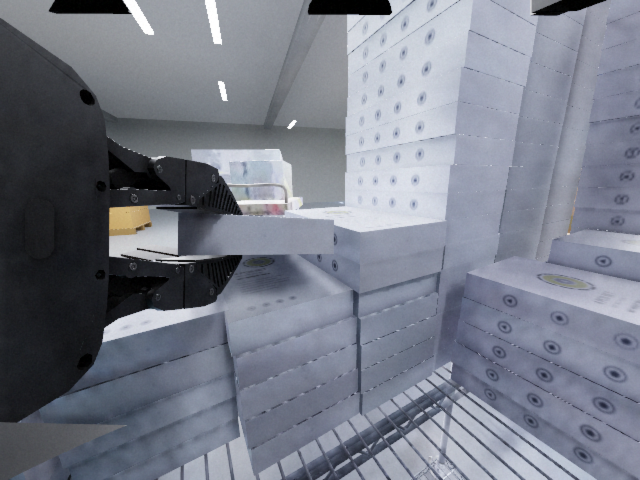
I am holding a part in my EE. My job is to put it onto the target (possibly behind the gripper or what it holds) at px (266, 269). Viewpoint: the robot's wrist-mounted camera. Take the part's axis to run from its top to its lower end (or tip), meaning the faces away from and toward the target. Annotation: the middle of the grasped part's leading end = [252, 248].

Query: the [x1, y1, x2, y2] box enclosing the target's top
[207, 245, 353, 323]
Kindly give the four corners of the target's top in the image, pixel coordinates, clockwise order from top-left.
[207, 256], [283, 245], [353, 289], [227, 323]
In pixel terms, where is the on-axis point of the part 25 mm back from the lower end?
[252, 226]
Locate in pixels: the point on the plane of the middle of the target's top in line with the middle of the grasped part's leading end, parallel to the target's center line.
[254, 272]
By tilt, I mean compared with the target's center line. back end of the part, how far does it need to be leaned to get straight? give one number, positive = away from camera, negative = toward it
-12°
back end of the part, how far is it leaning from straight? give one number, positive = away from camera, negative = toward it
+12°
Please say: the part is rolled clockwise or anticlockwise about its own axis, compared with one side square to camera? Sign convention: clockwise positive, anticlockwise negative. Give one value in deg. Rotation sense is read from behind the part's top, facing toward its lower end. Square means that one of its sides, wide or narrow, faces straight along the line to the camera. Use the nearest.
-5
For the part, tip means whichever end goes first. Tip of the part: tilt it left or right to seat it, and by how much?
Right by 5°
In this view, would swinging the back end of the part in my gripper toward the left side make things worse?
No
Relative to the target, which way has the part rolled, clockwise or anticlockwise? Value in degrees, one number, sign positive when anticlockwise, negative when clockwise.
-7
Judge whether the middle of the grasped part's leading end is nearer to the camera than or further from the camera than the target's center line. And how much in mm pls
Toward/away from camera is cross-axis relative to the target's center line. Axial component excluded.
Can't tell exactly from this view: probably between 13 mm nearer and 2 mm further. I'd look again from closer, or from another side.
